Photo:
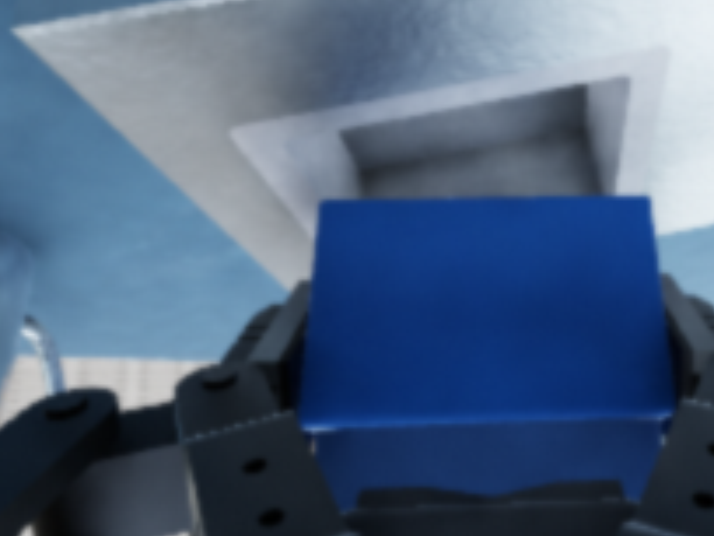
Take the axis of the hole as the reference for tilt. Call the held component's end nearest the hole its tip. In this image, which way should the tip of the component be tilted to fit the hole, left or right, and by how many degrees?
Left, 9 degrees
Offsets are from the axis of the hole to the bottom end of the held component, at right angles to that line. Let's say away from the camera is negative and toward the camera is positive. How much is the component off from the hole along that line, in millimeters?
-13.3 mm
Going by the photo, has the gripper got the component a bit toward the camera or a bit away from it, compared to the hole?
A bit away from the camera, 13.3 mm.
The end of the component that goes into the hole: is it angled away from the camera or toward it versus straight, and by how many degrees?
Toward the camera, 4°
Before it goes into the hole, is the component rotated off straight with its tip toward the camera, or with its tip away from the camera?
It's rotated with its tip toward the camera.
